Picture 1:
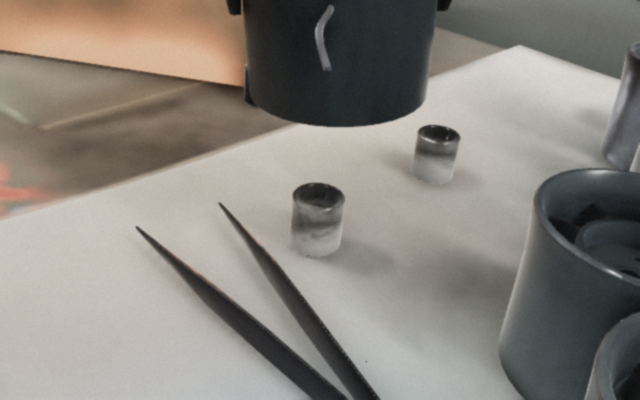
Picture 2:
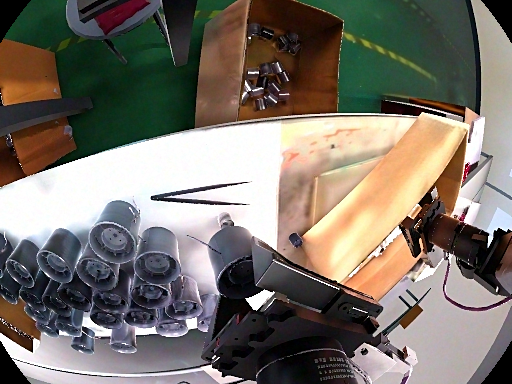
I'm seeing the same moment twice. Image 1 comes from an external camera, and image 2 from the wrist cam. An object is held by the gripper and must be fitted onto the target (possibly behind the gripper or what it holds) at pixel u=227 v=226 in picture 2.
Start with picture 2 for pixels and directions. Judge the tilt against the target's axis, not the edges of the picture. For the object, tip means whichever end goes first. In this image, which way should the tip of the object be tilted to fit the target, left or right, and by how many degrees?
Right, 4 degrees
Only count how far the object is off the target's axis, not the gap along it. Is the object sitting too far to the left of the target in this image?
Yes
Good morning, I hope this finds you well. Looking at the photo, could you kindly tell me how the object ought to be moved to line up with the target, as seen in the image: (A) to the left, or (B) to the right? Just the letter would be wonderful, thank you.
B
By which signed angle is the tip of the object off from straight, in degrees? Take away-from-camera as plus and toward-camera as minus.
+3°
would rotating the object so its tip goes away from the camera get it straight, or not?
no
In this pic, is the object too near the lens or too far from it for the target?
Too near
